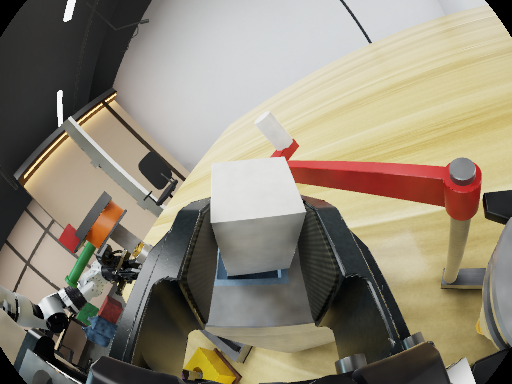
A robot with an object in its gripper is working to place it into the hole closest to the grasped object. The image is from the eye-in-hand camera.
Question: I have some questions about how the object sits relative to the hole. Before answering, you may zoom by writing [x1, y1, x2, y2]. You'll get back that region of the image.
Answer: [180, 160, 330, 310]
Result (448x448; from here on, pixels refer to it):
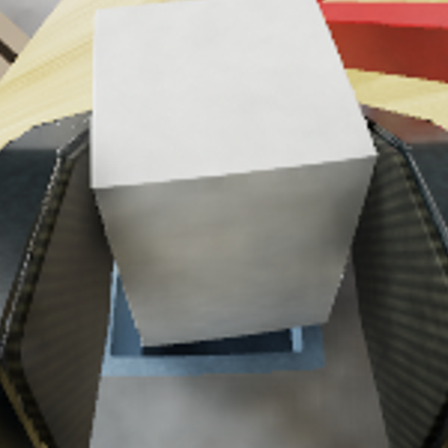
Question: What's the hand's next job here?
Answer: Swing the object's rear end 3° left and 2° away from the camera, pivoting on its leading end. Turn it 7° clockwise, as seen from its rear end. Shift the object 4 mm left and 1 mm towards the camera. Then push it straight in.
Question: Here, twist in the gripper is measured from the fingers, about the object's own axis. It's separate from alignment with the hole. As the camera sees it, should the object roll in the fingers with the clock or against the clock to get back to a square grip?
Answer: with the clock
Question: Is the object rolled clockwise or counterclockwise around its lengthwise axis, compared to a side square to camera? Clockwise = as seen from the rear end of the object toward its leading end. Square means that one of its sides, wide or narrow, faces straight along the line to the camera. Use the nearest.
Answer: Counterclockwise
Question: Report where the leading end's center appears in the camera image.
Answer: [223, 257]
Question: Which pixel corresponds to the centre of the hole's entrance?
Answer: [205, 273]
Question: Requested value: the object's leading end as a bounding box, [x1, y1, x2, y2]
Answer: [132, 178, 327, 347]
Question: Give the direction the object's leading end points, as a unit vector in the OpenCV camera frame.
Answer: [0.01, 0.70, 0.71]
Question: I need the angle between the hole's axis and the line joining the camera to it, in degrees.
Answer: 31°
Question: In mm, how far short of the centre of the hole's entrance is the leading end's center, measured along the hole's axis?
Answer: 2 mm
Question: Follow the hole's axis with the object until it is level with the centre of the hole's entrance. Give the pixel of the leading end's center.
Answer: [224, 264]
